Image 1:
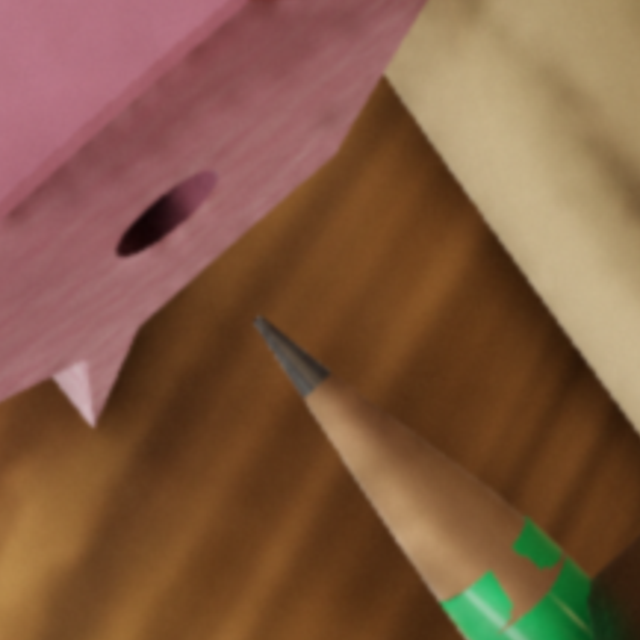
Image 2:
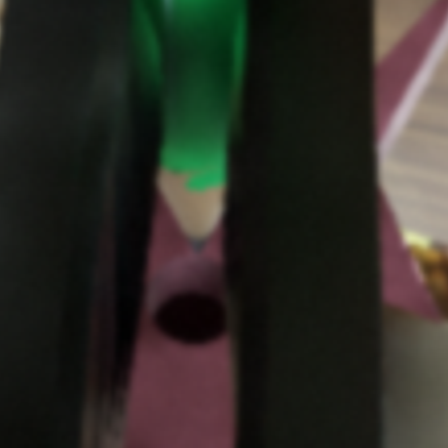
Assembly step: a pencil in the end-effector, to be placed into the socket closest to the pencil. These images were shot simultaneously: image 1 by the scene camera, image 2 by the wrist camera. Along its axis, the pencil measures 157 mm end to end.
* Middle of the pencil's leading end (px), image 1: (255, 317)
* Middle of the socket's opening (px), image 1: (167, 214)
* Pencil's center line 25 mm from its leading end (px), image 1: (519, 595)
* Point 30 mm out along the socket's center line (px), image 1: (477, 572)
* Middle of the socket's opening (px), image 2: (193, 299)
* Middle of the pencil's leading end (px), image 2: (198, 251)
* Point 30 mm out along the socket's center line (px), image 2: (194, 186)
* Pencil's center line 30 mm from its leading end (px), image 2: (194, 82)
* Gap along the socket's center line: 9 mm
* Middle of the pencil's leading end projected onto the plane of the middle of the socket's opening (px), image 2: (197, 279)
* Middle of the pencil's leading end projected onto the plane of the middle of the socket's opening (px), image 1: (173, 218)

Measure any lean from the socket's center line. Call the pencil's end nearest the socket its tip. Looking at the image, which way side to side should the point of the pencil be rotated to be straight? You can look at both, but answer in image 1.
Right

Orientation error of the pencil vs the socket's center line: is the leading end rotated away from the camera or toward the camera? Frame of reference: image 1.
Toward

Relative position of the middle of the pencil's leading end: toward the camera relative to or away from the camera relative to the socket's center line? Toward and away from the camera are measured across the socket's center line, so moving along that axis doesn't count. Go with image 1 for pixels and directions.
Away

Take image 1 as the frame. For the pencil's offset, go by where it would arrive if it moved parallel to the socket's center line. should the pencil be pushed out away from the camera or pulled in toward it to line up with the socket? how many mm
pulled in toward the camera, 2 mm
